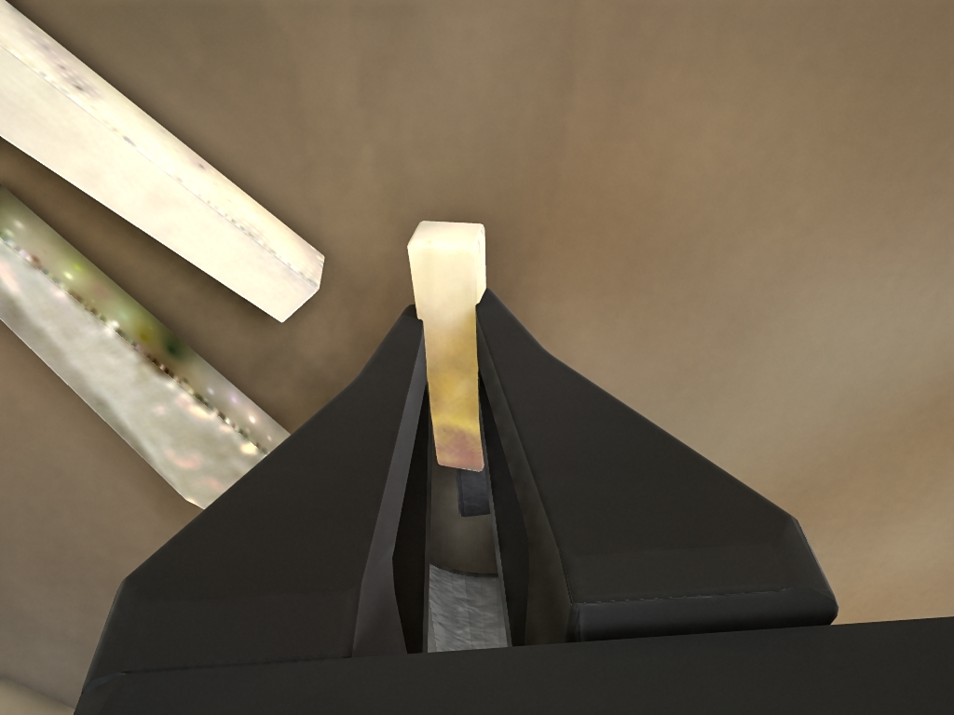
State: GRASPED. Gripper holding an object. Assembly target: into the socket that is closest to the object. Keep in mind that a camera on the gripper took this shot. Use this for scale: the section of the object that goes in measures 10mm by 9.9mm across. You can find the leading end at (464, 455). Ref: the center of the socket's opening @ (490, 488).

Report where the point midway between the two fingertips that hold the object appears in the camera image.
(449, 322)
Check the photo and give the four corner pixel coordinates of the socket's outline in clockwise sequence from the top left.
(454, 468), (519, 461), (529, 510), (459, 517)
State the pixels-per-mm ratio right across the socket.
5.0
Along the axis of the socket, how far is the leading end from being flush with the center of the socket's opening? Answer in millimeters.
6.7 mm
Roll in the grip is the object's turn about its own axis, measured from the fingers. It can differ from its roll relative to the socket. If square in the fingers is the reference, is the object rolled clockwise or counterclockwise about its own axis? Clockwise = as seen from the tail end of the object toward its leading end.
Clockwise
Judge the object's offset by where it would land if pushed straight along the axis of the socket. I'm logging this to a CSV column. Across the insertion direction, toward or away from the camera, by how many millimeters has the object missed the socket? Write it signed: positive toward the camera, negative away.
-2.9
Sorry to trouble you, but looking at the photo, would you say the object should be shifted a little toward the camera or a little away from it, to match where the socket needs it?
toward
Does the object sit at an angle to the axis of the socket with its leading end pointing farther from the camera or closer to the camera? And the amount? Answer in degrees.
Closer, 1 degree
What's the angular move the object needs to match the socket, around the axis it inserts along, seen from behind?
13 degrees counterclockwise
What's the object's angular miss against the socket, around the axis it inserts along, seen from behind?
13 degrees clockwise
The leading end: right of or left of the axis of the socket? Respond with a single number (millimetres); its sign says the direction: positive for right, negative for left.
-4.7
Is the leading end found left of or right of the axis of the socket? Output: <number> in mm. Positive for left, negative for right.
4.7
